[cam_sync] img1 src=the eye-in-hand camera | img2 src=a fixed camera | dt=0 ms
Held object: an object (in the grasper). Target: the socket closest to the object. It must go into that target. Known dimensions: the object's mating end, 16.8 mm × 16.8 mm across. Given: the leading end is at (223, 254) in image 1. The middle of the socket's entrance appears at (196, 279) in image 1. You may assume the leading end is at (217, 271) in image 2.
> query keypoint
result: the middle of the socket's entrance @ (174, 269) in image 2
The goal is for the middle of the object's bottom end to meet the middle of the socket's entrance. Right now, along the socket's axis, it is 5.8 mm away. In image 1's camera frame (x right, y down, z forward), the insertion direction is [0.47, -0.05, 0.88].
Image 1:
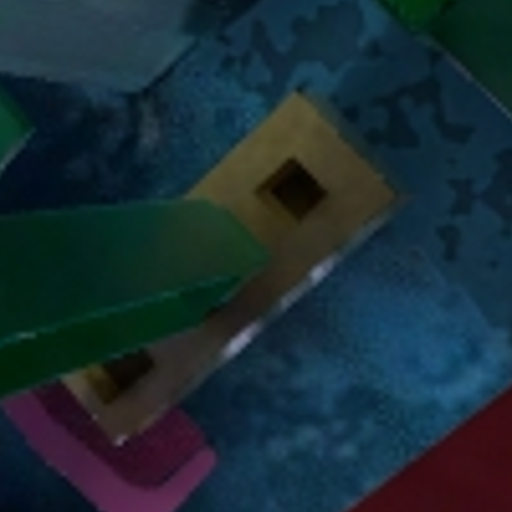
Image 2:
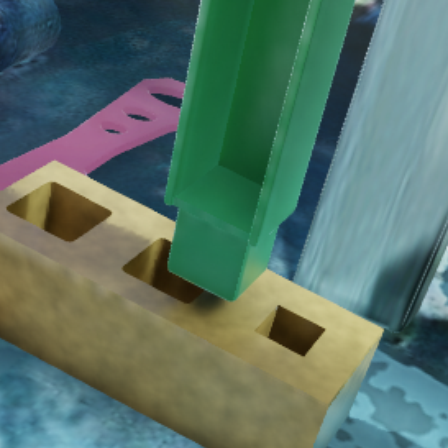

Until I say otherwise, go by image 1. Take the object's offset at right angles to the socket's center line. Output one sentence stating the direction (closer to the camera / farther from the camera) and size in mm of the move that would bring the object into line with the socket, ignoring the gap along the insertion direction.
Move it 9.3 mm farther from the camera.
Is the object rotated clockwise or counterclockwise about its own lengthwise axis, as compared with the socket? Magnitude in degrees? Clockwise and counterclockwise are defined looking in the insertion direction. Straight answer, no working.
0.0°
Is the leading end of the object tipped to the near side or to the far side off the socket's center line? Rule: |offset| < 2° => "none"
none
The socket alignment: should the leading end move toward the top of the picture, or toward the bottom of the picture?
Down
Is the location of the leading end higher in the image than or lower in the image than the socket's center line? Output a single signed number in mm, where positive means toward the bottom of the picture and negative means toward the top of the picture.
-4.3
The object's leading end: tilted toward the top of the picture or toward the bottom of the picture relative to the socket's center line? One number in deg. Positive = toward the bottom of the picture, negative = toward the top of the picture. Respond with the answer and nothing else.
-0.7
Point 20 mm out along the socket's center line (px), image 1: (169, 285)
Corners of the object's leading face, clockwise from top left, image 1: (173, 251), (225, 202), (275, 257), (221, 305)
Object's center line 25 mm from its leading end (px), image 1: (189, 262)
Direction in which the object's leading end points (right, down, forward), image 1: [0.48, -0.07, 0.87]
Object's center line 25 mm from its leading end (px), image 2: (240, 173)
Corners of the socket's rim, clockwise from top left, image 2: (119, 269), (161, 236), (226, 270), (188, 305)
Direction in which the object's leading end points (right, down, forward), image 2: [-0.29, 0.72, 0.63]
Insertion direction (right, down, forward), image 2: [-0.31, 0.72, 0.62]
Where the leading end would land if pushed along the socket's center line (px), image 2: (211, 292)
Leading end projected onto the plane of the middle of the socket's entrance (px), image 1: (230, 253)
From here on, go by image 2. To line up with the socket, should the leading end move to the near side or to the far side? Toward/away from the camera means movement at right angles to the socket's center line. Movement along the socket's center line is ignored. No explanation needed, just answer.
Far side
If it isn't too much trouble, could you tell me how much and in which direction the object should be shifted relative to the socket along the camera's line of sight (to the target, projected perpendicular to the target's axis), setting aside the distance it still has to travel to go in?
4.6 mm away from the camera
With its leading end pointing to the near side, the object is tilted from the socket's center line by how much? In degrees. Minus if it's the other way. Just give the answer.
0.1
